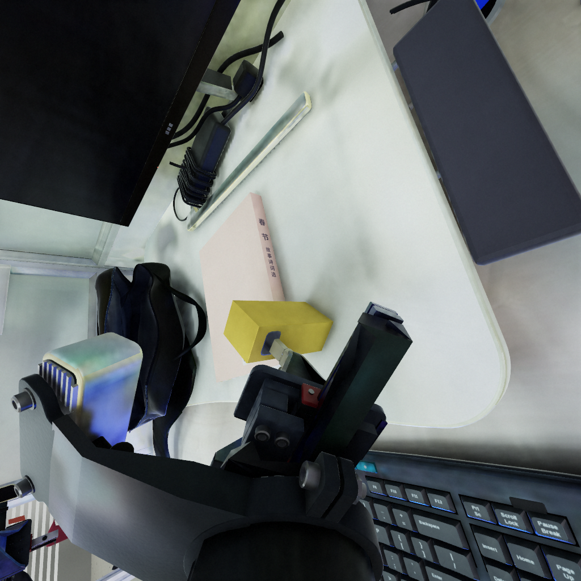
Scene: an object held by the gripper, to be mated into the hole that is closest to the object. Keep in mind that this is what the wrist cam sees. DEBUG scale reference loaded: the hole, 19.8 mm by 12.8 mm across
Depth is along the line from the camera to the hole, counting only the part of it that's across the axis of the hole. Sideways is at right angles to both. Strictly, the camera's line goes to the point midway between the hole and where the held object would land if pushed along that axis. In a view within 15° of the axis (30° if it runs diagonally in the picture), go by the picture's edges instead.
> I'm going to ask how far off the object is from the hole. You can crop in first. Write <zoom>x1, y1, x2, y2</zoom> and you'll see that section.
<zoom>240, 290, 340, 390</zoom>
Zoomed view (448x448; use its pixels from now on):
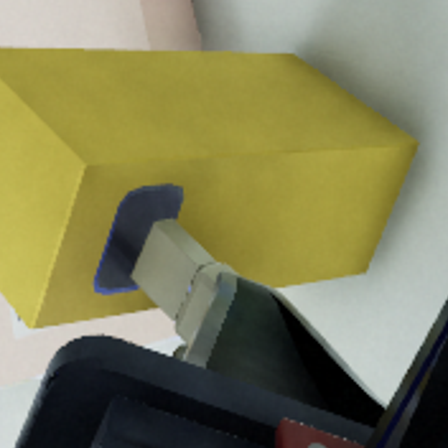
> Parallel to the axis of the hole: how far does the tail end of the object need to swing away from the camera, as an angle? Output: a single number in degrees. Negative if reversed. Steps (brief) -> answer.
Leading end at [150, 246]
10 mm back along its center line: [187, 284]
If it were straight, that would be at [184, 281]
The difference has a component of 5.5 px farther from the camera
At about 3.6 px/mm, that's 5.5 / 3.6 = 1.5 mm
Its tail end leans asin(1.5 / 10) = 9° that way, so its leading end points closer to the camera
Final answer: -9
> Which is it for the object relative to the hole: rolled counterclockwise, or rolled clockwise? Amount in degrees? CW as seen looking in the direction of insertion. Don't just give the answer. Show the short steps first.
Across its leading end, its midline runs from [138, 274] to [162, 218]
Matched to the hole, that would run from [138, 274] to [163, 218]
So it's rolled about 0°
Final answer: 0 deg
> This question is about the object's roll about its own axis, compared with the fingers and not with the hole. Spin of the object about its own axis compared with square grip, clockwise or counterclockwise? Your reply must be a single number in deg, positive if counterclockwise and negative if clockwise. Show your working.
Across its leading end, its midline runs from [138, 274] to [162, 218]
Square in the fingers, that would run from [138, 274] to [163, 218]
So it's rolled about 1° counterclockwise
Final answer: +1
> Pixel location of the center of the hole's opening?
[139, 239]
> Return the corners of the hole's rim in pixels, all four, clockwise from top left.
[126, 192], [184, 187], [151, 283], [92, 292]
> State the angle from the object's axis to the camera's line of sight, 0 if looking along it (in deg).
60 deg
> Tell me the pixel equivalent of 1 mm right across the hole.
5.9
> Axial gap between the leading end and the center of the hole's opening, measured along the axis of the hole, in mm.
2.9 mm
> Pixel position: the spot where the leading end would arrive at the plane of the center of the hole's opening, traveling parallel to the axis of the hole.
[141, 237]
